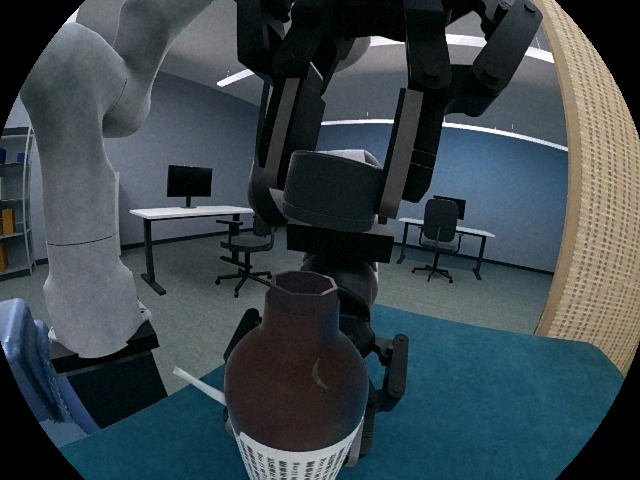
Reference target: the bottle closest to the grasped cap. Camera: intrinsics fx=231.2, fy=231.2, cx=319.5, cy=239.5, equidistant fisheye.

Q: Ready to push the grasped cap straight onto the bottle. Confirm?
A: No. Swing the grasped cap's top 7° to the left and 7° further from the camera, pivoting on its leading end. Move the grasped cap 6.0 mm to the left and 2.2 mm further from the camera. Then push it straight on.
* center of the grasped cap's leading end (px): [326, 217]
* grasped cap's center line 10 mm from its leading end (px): [333, 187]
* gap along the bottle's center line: 23.2 mm
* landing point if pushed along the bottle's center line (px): [320, 285]
